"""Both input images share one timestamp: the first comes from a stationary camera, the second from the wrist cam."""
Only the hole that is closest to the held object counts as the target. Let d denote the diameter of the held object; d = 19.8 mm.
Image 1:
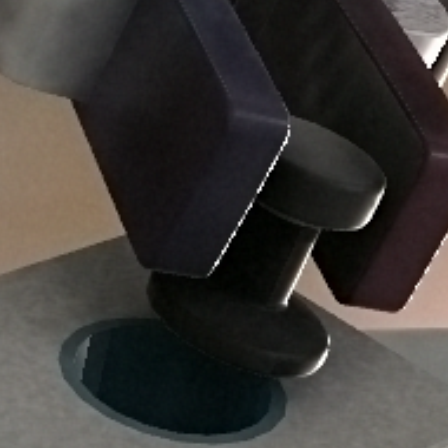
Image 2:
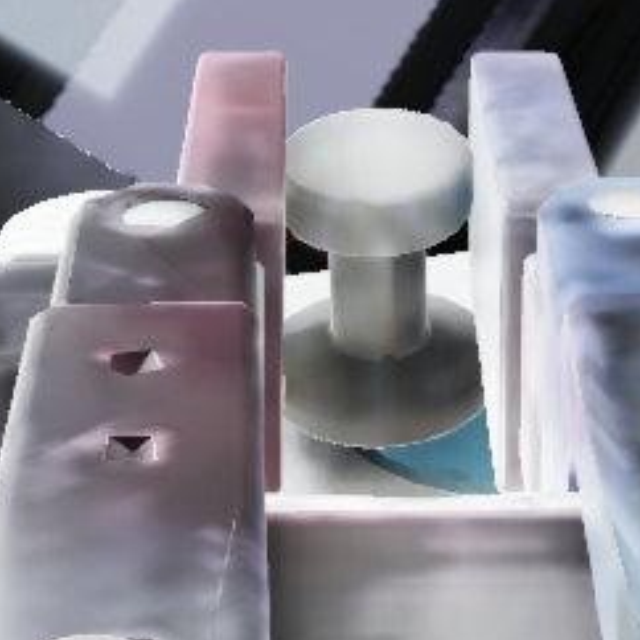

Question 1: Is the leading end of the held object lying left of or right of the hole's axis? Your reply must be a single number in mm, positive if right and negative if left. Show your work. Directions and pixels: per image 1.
Leading end at (231, 328), hole at (172, 378)
Gap along the axis ≈ 4.0 mm
Pushed straight in, it lands at (223, 360)
Its miss has a component of 44.9 px right
Scale that way ≈ 9.69 px/mm
Offset = 44.9 / 9.69 = 4.6 mm
Final answer: +4.6
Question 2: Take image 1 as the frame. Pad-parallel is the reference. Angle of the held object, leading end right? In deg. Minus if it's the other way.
-3
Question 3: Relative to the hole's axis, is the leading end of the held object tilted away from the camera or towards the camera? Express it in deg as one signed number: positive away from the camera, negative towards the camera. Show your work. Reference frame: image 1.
If it were straight, the held object would be seen about 61° from end-on
It's seen about 67° from end-on
Its rear end leans 67 - 61 = 6° away from the camera, so its leading end points towards the camera
Final answer: -6
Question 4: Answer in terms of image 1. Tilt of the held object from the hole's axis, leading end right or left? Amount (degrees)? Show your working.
Leading end at (231, 328)
20 mm back along its center line: (307, 165)
If it were straight, that would be at (272, 160)
The difference has a component of 35.4 px right
At about 9.97 px/mm, that's 35.4 / 9.97 = 3.6 mm
Its rear end leans asin(3.6 / 20) = 10° that way, so its leading end points left
Final answer: 10° left
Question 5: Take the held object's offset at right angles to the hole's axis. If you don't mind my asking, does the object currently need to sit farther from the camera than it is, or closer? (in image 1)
closer
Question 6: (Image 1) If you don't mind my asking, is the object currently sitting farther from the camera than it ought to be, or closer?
farther
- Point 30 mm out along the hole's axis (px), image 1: (233, 122)
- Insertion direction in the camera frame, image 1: [-0.14, 0.90, 0.42]
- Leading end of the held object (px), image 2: (381, 380)
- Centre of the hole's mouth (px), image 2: (452, 406)
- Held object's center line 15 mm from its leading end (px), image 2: (376, 227)
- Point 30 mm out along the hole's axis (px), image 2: (522, 103)
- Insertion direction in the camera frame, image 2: [-0.19, 0.91, 0.38]
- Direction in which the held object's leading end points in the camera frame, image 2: [0.01, 0.92, 0.39]
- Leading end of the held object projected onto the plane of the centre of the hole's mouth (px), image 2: (373, 419)
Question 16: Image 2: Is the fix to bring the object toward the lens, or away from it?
Away from the lens, 4.5 mm.
